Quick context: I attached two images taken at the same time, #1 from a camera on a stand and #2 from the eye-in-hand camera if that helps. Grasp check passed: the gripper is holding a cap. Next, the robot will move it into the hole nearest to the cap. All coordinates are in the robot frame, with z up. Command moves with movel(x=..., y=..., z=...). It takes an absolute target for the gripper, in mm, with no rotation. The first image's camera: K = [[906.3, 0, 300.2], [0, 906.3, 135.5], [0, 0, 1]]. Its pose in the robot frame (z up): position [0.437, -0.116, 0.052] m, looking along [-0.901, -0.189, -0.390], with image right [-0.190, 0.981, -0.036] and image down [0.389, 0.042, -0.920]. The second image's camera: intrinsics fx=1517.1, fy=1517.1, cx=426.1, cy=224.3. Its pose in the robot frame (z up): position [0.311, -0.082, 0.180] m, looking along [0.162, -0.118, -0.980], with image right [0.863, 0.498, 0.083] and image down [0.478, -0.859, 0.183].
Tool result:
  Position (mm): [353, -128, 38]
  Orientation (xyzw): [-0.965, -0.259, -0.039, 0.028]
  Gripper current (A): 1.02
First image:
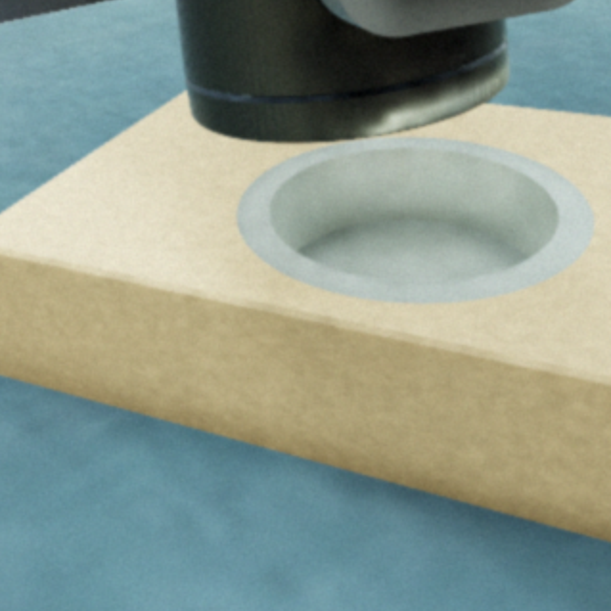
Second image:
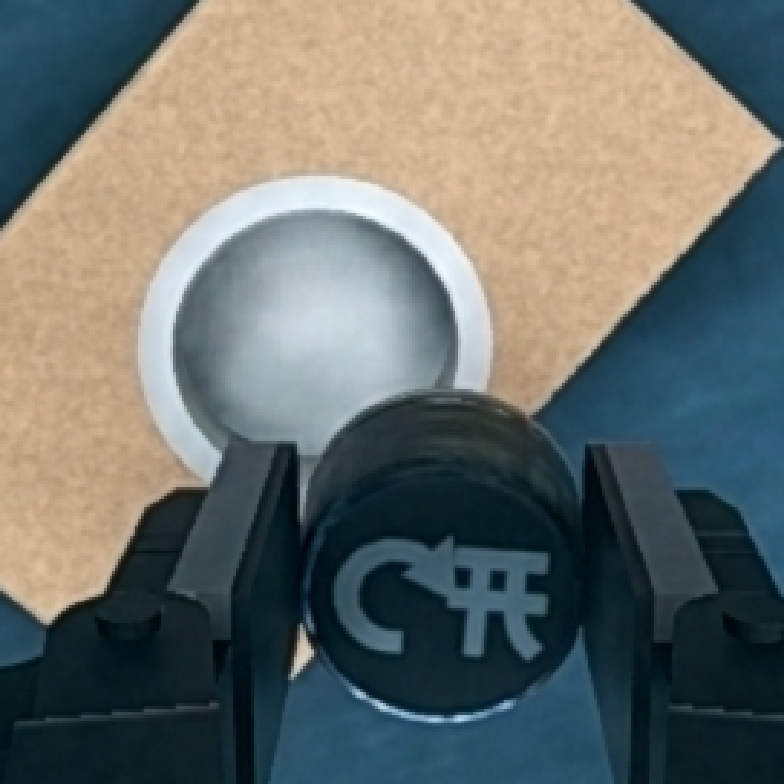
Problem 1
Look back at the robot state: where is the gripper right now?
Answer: [353, -128, 38]
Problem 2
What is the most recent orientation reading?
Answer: [-0.965, -0.259, -0.039, 0.028]
